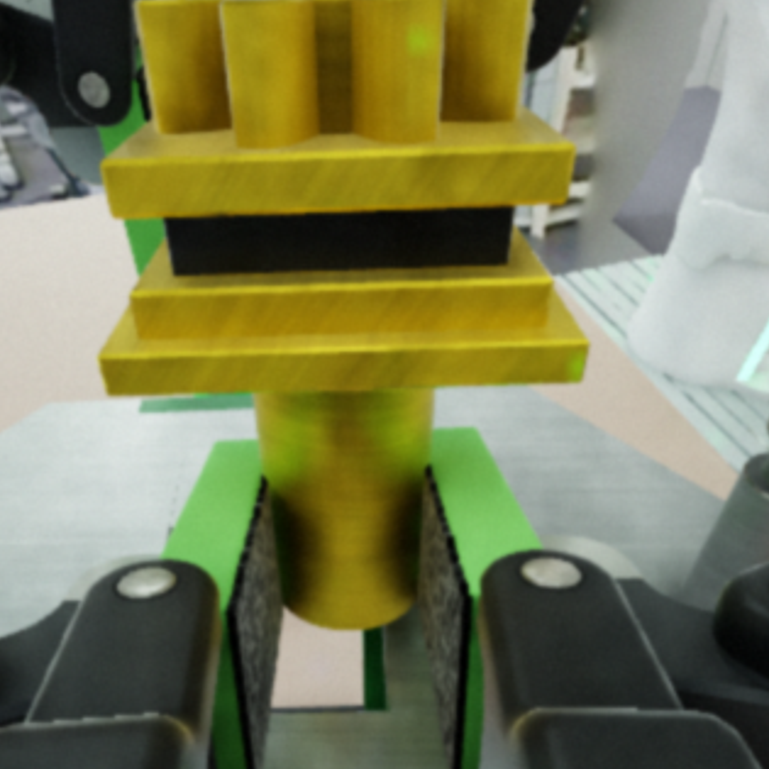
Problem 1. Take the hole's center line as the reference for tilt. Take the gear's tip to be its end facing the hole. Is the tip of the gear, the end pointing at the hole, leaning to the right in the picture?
No
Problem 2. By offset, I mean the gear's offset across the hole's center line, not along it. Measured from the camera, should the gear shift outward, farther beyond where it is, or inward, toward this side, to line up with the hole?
Outward
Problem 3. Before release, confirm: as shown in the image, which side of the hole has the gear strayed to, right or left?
Right
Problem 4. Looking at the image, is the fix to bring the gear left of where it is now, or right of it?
The fix is to bring it left.
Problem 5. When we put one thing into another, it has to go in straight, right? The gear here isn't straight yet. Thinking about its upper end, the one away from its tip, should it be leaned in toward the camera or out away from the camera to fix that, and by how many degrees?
In toward the camera, 9 degrees.
